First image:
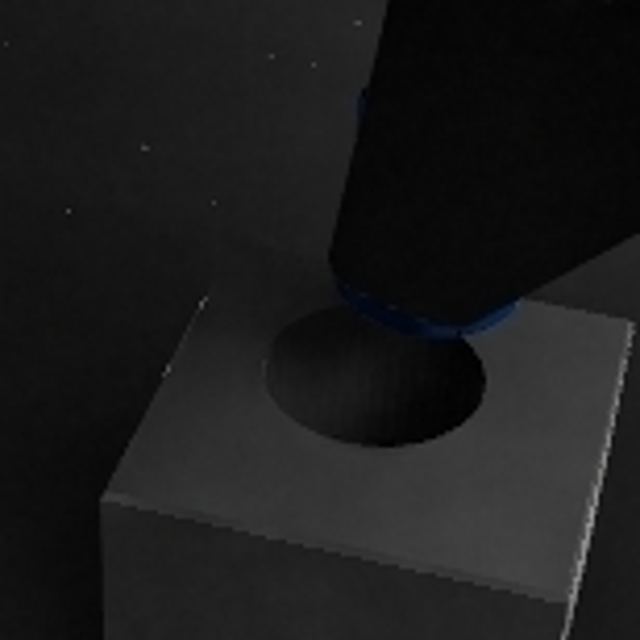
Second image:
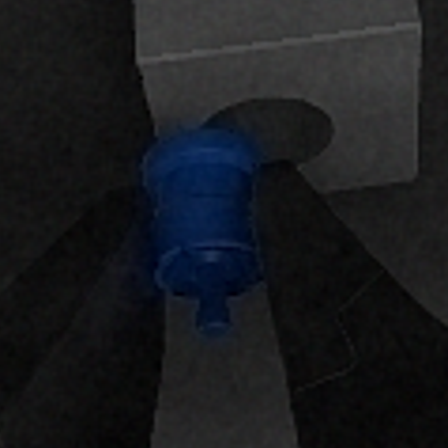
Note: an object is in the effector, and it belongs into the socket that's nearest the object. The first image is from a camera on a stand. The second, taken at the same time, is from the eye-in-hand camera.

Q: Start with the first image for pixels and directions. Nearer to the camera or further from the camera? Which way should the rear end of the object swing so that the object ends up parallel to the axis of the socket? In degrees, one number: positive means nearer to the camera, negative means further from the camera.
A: 0

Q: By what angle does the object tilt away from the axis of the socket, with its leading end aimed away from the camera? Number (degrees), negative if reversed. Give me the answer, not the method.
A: 0

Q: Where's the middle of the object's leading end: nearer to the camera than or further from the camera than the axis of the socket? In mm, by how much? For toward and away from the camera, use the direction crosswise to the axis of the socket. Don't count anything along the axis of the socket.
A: 7.0 mm further

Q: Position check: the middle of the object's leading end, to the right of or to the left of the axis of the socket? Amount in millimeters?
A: 3.2 mm right

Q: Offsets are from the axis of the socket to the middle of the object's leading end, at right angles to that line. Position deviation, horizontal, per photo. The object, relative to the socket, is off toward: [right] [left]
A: Right

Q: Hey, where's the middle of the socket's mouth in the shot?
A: [374, 372]

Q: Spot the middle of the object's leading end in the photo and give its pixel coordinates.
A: [427, 281]

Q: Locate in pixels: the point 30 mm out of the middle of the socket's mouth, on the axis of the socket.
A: [409, 8]

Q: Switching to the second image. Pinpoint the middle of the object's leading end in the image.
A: [203, 160]

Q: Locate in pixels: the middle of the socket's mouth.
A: [265, 137]

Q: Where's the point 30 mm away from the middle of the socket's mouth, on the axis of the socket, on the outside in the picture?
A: [289, 367]

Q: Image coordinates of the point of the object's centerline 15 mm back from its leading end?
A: [210, 273]

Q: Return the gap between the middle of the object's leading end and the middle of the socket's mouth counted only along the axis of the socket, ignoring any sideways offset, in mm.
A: 3.6

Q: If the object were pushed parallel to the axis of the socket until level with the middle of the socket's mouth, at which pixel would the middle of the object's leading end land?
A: [201, 135]

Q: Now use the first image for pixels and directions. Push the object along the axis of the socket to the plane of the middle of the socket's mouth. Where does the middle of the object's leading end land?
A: [422, 319]
